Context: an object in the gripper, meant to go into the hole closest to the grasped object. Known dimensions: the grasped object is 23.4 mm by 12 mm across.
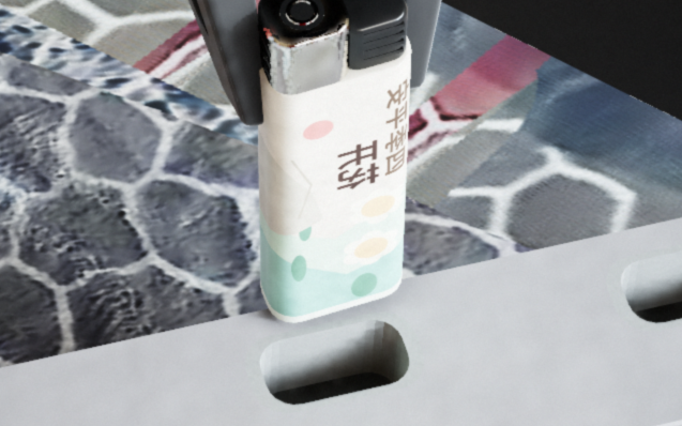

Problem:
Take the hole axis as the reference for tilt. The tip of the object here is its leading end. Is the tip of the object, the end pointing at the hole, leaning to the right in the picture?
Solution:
Yes
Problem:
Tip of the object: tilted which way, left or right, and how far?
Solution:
2° to the right
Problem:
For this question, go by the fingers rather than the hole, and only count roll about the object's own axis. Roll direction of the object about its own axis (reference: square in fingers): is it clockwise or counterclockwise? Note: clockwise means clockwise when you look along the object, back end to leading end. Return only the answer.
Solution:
counterclockwise
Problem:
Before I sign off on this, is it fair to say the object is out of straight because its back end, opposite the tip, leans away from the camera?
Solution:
No
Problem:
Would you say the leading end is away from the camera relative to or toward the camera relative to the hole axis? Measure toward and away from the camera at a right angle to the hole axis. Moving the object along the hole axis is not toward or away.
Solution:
away
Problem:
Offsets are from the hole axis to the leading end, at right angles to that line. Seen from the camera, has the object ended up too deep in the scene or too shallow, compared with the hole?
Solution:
Too deep
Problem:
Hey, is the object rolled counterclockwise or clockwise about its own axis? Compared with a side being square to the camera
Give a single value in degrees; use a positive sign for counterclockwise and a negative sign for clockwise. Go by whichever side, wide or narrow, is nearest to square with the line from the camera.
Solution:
20
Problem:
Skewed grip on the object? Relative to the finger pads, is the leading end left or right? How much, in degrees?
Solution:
right, 1°
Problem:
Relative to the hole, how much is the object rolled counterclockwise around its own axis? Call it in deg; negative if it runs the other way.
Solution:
3
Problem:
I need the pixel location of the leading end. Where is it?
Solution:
(331, 282)
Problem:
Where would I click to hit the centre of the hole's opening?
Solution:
(334, 362)
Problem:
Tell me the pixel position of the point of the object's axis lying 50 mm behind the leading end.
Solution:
(333, 116)
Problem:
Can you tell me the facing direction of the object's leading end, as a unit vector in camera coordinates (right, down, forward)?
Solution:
[0.01, 0.55, 0.83]
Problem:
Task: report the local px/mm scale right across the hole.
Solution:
6.1
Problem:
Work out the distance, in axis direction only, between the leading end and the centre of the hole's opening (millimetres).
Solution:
1.9 mm
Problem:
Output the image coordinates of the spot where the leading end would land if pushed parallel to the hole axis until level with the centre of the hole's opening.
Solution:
(330, 289)
